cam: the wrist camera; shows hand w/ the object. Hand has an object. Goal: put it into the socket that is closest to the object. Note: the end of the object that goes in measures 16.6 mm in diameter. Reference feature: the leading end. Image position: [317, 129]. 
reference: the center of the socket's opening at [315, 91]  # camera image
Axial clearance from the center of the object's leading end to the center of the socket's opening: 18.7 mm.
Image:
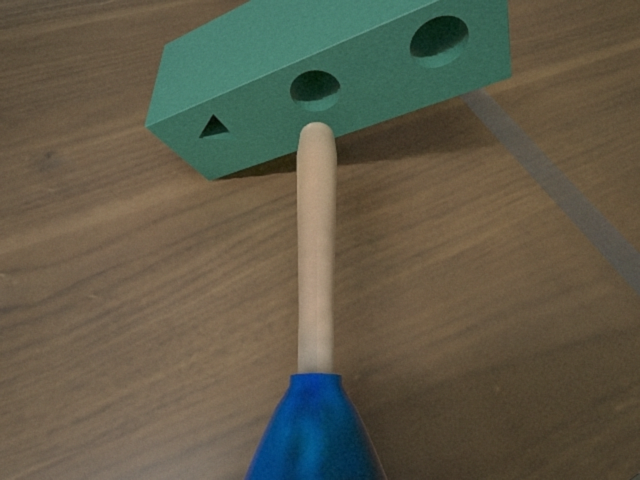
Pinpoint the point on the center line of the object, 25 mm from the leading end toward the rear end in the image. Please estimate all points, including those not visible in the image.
[316, 179]
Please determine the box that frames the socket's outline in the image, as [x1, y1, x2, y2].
[290, 70, 340, 111]
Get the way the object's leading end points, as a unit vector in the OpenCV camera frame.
[0.00, -0.91, 0.40]
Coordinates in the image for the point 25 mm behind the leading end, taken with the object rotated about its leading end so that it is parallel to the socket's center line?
[318, 176]
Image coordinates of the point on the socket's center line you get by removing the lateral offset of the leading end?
[316, 123]
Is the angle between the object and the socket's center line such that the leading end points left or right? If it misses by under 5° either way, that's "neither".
neither
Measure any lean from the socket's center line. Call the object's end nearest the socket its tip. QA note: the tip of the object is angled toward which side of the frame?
Right
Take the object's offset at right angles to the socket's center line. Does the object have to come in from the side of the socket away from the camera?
Yes
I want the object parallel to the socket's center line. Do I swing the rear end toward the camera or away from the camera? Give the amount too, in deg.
toward, 5°
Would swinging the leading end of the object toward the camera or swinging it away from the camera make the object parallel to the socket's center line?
away
